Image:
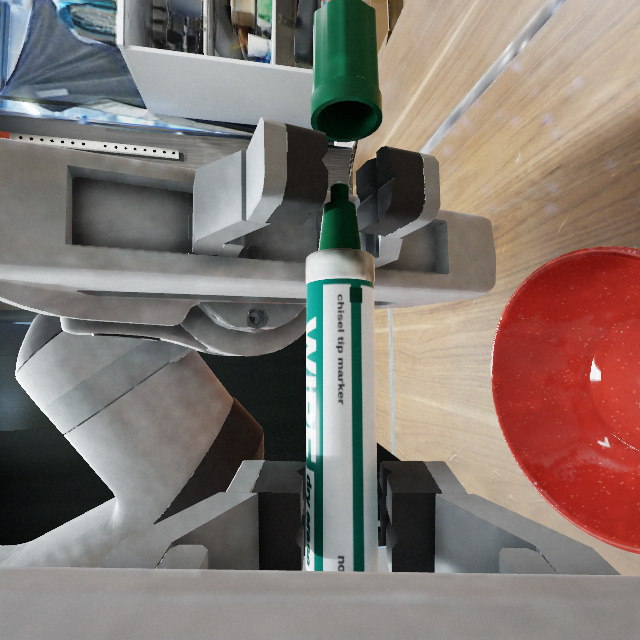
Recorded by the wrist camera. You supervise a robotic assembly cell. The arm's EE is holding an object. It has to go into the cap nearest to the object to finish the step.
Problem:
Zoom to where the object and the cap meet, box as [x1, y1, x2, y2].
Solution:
[230, 50, 480, 300]
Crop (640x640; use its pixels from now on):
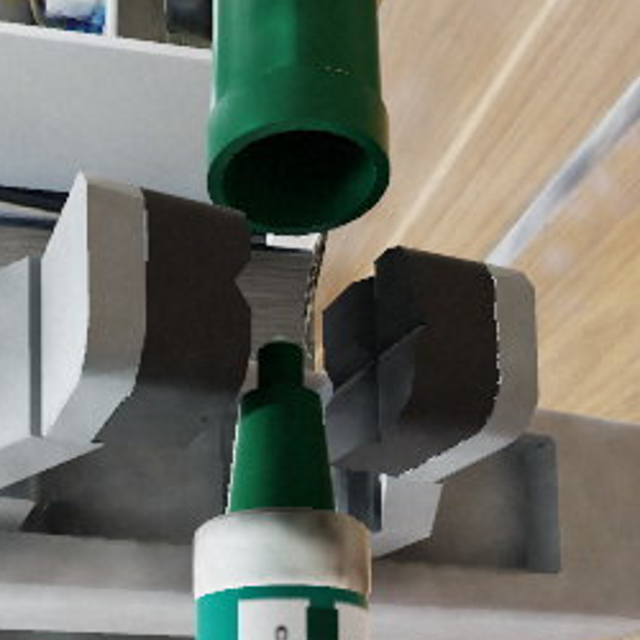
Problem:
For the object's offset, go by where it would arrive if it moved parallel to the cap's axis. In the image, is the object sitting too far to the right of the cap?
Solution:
No
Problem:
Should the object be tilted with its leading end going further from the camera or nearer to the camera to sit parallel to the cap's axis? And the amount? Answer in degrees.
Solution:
Nearer, 1°
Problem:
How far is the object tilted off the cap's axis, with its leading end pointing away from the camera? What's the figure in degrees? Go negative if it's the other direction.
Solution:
+1
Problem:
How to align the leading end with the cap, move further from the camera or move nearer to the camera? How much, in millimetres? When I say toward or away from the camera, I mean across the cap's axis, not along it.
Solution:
Nearer, 3.2 mm
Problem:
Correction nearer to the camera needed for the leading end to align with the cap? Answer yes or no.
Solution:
Yes
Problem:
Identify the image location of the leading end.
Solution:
(280, 333)
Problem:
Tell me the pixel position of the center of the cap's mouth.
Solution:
(297, 183)
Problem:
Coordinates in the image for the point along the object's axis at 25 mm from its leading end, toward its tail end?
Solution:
(281, 582)
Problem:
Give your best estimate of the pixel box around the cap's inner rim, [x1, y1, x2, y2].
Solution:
[220, 129, 375, 228]
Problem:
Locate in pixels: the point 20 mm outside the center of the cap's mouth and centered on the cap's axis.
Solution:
(302, 382)
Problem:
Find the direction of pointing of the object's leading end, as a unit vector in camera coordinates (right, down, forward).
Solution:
[0.00, -0.99, 0.10]
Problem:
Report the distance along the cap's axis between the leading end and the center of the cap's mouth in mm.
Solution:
13.4 mm
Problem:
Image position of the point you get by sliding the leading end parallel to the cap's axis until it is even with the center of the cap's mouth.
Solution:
(277, 204)
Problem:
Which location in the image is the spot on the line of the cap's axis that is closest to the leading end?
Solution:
(300, 316)
